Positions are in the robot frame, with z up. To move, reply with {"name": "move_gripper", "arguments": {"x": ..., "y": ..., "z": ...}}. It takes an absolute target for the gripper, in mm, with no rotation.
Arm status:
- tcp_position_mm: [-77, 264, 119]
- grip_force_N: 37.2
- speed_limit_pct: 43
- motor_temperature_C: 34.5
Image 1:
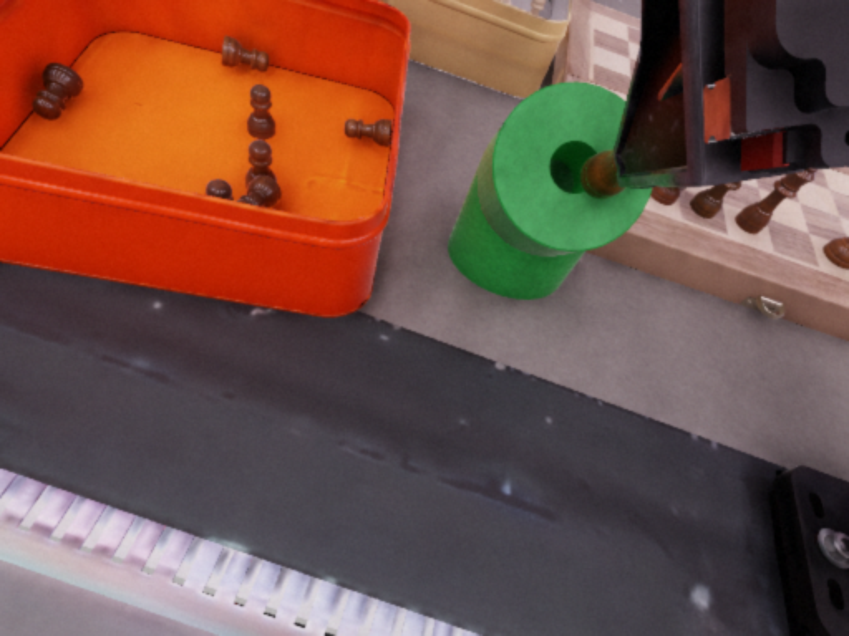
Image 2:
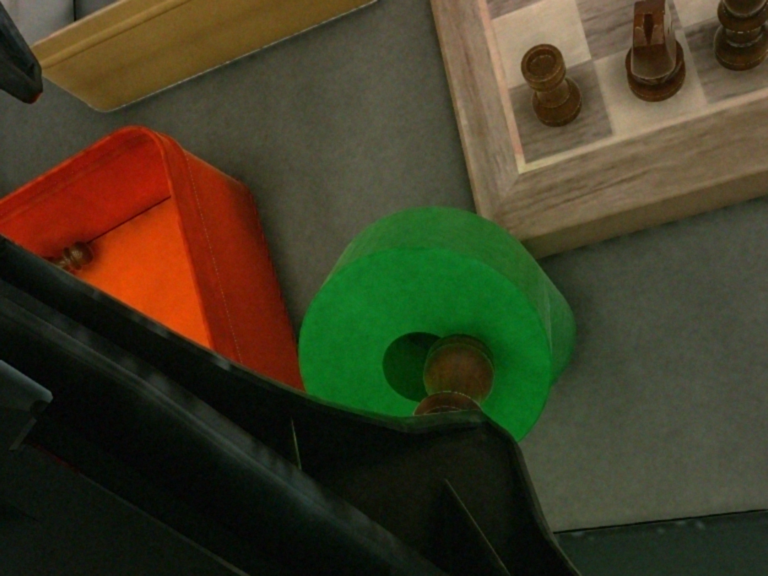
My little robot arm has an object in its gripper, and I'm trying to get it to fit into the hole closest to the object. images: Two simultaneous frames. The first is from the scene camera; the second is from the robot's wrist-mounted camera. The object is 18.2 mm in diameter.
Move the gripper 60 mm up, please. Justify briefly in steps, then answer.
Now at [-77, 264, 119]
Move by [0, 0, 60]
x: -77 + 0 = -77
y: 264 + 0 = 264
z: 119 + 60 = 179
Final answer: {"name": "move_gripper", "arguments": {"x": -77, "y": 264, "z": 179}}
